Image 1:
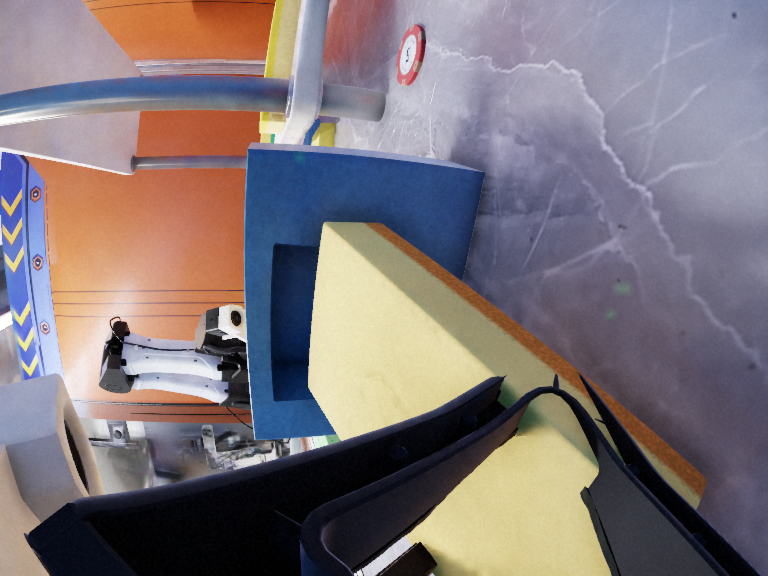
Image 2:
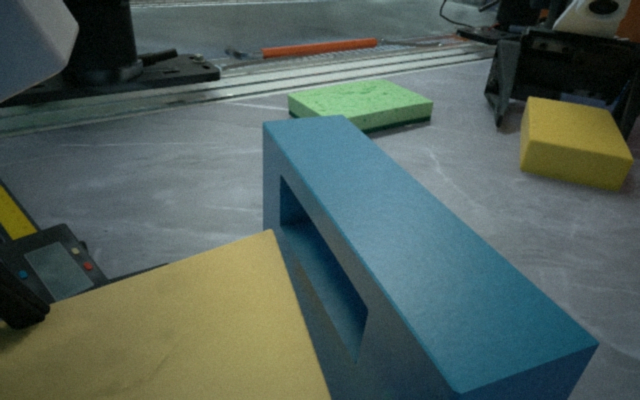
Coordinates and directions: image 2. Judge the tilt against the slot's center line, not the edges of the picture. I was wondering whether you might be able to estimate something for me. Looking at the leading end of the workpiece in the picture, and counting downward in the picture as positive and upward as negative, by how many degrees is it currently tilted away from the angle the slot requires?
-6.7°
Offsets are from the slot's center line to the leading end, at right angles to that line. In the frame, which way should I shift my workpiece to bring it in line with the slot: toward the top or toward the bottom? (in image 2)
top
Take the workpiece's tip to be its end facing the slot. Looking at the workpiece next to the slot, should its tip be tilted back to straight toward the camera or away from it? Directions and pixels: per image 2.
Its tip should be tilted back away from the camera.
